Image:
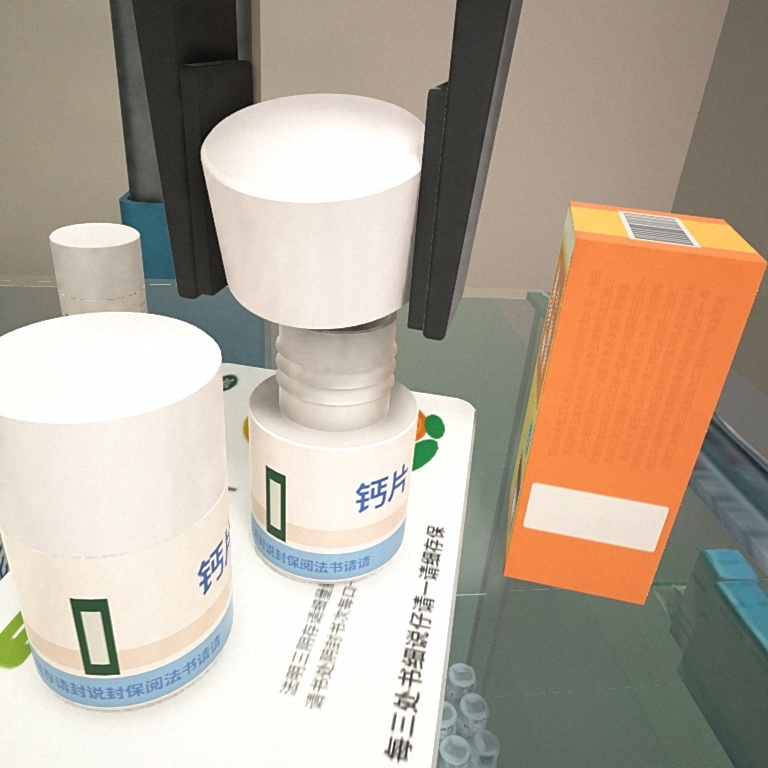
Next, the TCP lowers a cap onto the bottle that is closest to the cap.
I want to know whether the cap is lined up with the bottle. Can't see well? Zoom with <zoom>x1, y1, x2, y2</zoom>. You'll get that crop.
<zoom>130, 0, 530, 400</zoom>
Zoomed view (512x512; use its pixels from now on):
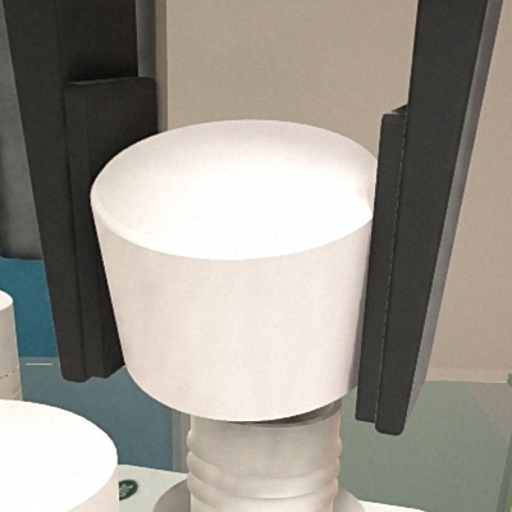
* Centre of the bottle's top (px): (267, 396)
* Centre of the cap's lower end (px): (253, 339)
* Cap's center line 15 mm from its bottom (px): (246, 253)
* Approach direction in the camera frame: [-0.07, 0.88, 0.47]
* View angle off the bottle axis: 68 degrees
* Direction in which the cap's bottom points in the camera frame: [0.00, 0.71, 0.71]
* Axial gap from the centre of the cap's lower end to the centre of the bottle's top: 12.5 mm
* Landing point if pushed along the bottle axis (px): (250, 413)

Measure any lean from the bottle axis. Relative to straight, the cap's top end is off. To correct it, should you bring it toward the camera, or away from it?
away

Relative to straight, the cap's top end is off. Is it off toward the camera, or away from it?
toward

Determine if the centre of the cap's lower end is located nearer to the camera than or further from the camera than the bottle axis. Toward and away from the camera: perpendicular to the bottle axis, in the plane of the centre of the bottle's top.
Nearer

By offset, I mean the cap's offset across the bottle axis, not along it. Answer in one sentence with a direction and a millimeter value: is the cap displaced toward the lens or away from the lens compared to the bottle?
It is displaced 7.7 mm toward the lens.

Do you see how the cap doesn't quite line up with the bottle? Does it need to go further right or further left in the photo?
It needs to go further right.

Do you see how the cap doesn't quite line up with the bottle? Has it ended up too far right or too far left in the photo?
It's ended up too far left.

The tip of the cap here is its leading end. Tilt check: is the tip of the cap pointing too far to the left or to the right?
right
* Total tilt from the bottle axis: 18 degrees
